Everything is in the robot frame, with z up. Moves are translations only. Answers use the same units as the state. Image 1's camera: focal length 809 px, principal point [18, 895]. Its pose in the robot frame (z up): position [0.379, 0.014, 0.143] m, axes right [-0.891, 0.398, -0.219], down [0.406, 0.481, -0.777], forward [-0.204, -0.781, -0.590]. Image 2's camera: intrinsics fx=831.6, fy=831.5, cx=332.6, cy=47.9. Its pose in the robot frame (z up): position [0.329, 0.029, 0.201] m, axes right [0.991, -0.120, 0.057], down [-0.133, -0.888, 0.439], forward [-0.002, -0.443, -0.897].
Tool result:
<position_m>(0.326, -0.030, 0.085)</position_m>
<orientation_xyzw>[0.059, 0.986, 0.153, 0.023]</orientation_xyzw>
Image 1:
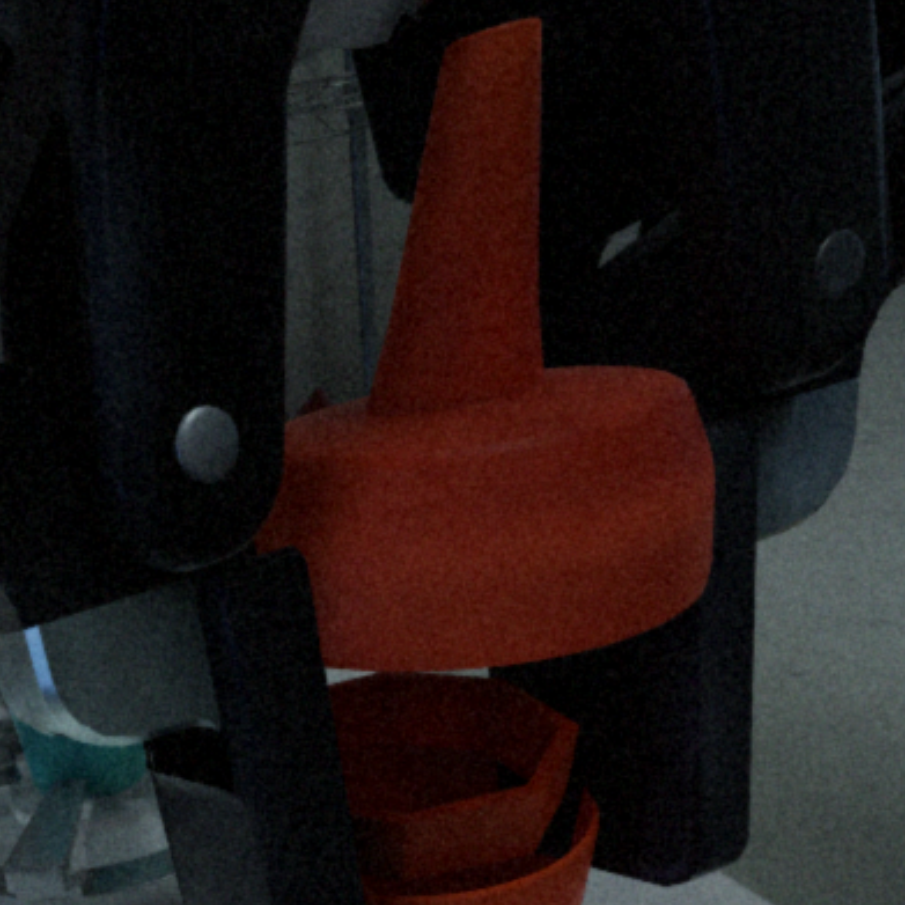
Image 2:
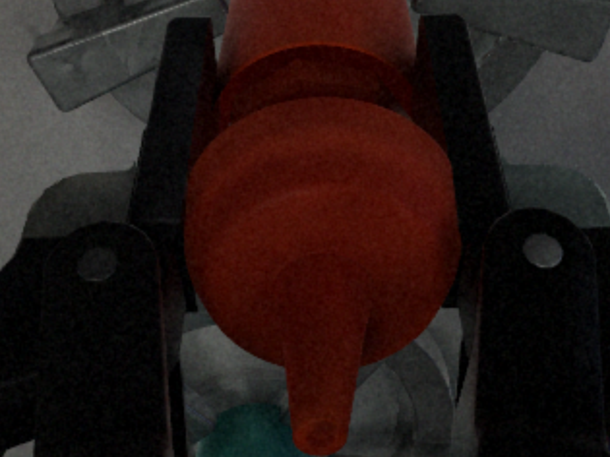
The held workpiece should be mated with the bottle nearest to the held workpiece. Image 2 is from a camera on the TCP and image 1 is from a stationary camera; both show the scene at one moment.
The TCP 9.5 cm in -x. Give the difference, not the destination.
(-0.095, 0.000, 0.000)

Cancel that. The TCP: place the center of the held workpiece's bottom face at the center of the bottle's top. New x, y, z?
(0.326, -0.033, 0.070)
